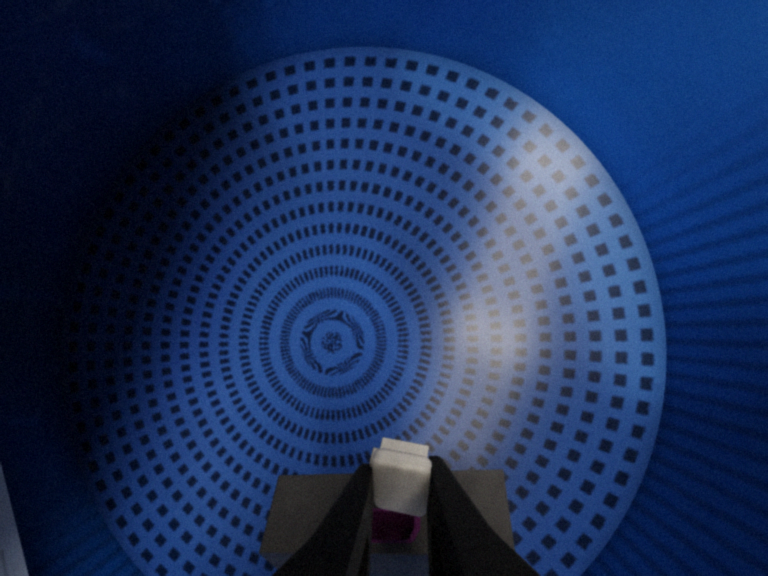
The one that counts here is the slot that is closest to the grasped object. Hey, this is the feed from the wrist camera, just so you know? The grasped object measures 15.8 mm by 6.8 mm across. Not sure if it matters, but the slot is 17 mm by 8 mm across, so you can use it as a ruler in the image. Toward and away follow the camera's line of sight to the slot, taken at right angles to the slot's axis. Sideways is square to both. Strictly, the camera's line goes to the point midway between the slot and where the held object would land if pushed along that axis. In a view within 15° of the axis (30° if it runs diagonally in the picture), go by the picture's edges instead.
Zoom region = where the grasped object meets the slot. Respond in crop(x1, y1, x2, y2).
crop(270, 346, 500, 576)
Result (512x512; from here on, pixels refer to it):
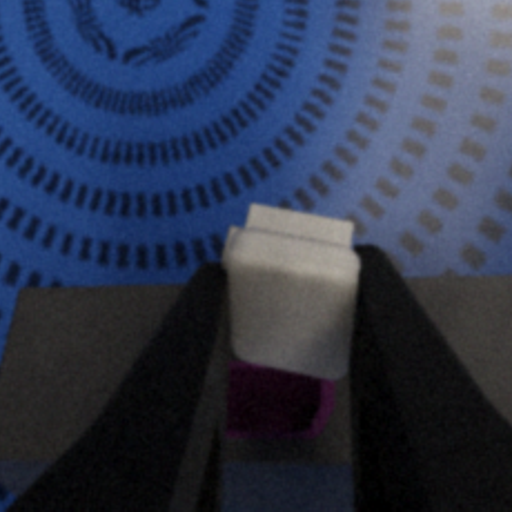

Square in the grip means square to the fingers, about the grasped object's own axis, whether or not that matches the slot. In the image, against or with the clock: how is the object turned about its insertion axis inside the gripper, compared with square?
with the clock

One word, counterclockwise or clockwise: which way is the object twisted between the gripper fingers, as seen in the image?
clockwise

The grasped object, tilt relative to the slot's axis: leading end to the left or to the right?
left

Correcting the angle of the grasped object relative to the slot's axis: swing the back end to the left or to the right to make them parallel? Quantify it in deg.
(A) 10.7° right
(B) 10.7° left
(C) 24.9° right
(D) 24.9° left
B

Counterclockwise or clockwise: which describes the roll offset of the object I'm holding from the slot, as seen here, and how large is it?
Clockwise, 7.9°.

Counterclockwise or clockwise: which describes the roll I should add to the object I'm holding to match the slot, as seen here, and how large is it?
Counterclockwise, 7.9°.

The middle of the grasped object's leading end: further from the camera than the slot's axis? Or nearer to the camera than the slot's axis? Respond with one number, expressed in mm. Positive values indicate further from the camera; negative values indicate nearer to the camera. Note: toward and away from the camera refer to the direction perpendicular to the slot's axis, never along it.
-6.5

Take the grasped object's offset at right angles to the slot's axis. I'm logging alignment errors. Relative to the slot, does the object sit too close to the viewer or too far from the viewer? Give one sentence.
It sits too close to the viewer.

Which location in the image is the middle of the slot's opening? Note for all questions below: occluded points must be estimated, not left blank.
(259, 398)

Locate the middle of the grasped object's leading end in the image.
(292, 345)

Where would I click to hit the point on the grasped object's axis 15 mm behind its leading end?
(294, 281)

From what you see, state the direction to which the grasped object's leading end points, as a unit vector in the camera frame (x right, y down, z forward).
[0.01, 0.78, 0.63]

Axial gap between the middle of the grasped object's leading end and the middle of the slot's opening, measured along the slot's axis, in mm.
23.3 mm

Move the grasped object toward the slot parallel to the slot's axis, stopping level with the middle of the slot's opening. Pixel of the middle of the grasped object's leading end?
(323, 418)
